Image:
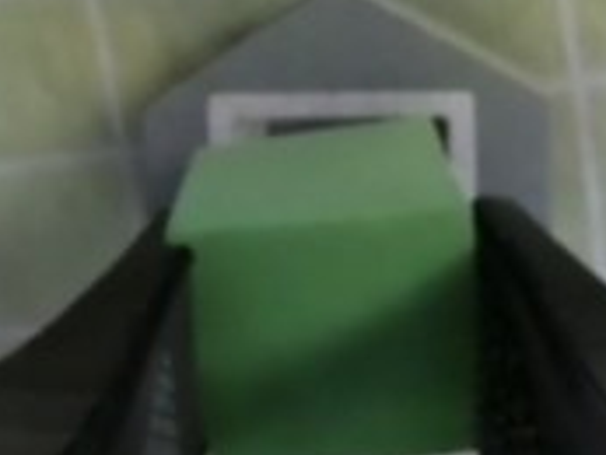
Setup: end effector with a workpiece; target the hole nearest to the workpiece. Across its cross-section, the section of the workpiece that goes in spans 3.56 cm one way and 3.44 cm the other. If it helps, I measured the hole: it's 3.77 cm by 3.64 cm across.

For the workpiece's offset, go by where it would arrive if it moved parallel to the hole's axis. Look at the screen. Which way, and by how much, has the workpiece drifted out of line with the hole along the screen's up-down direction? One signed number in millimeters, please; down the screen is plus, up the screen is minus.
-2.1 mm
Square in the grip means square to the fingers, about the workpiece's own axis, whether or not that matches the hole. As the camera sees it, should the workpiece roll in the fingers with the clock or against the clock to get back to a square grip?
with the clock
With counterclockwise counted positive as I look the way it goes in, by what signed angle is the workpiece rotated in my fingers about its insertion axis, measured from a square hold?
7°
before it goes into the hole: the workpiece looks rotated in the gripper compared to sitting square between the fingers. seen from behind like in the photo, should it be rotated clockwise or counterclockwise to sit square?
clockwise
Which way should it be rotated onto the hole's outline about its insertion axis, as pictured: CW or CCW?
CW
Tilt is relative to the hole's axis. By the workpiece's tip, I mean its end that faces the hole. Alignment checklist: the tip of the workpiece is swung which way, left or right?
left
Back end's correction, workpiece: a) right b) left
b
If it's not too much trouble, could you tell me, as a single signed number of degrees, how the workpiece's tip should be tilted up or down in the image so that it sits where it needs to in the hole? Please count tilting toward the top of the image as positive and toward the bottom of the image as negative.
-7°
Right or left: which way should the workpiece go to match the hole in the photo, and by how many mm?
Left, 1.1 mm
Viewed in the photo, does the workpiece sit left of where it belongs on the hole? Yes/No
No
